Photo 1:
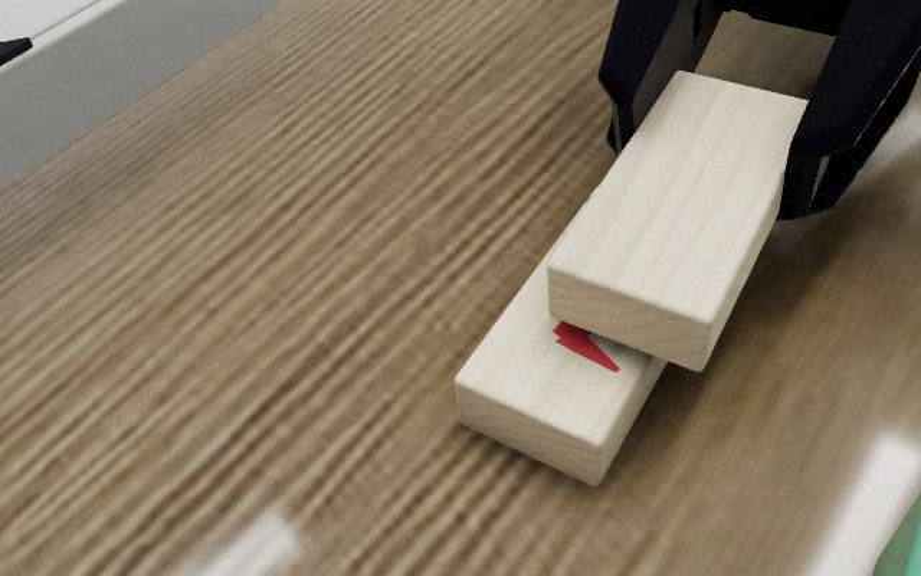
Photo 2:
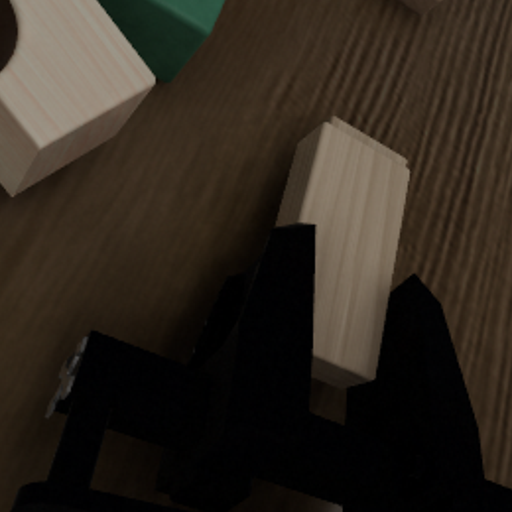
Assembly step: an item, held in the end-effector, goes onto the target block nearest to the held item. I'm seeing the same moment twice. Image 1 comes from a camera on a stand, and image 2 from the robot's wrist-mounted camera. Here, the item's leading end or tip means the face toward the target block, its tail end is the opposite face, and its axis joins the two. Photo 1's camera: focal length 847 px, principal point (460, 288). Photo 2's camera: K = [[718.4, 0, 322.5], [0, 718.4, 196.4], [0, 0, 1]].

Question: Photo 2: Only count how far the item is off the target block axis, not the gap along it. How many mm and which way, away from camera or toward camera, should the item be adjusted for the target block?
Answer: 18.5 mm away from the camera.
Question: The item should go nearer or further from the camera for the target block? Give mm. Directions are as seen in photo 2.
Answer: Further, 18.5 mm.
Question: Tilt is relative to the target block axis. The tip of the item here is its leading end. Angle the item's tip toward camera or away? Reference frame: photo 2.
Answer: away
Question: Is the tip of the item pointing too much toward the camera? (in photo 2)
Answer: Yes
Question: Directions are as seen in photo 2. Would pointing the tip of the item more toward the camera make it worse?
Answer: Yes
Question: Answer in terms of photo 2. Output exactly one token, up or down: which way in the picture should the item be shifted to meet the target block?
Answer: up
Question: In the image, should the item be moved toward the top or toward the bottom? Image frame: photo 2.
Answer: Top
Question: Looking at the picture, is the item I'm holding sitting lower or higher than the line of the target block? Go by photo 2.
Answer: lower
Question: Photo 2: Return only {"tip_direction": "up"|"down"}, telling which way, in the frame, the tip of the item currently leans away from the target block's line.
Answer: {"tip_direction": "down"}
